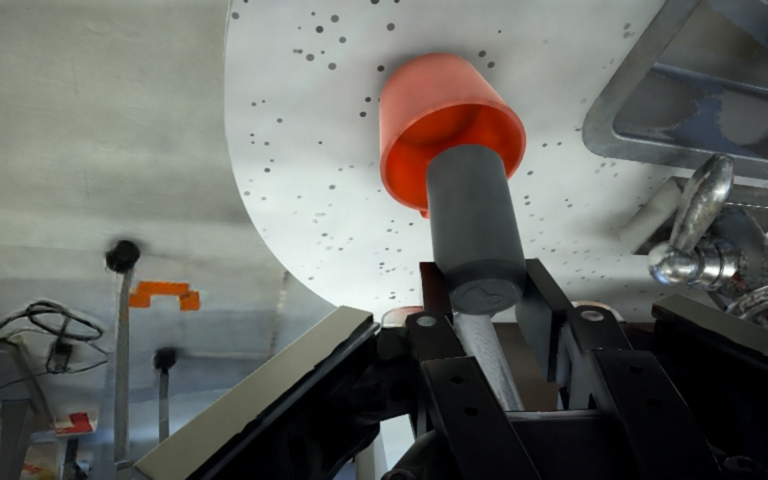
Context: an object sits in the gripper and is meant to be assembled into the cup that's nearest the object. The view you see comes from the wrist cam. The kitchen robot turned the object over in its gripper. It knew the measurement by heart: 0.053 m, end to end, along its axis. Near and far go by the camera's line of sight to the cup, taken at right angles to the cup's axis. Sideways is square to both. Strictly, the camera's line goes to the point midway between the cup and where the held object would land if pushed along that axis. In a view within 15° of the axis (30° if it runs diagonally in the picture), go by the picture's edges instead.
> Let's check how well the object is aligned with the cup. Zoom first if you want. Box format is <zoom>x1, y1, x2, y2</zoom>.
<zoom>320, 0, 660, 340</zoom>
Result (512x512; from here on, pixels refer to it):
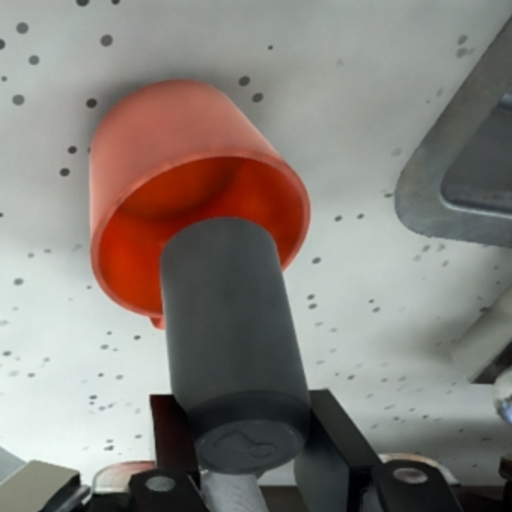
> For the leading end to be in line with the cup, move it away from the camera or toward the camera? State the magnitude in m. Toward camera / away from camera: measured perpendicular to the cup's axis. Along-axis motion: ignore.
Away, 0.0074 m
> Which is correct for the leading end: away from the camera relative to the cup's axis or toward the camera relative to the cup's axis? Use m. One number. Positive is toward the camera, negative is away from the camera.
0.0074
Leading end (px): (216, 254)
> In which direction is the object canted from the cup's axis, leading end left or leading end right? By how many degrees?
Right, 9 degrees
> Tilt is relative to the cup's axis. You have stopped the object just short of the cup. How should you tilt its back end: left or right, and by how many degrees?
Right, 9°
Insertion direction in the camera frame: [-0.17, -0.77, 0.61]
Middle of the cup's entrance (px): (201, 244)
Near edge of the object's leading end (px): (202, 215)
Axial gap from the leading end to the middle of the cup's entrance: 0.0121 m
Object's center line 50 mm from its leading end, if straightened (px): (283, 426)
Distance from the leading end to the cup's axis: 0.0078 m
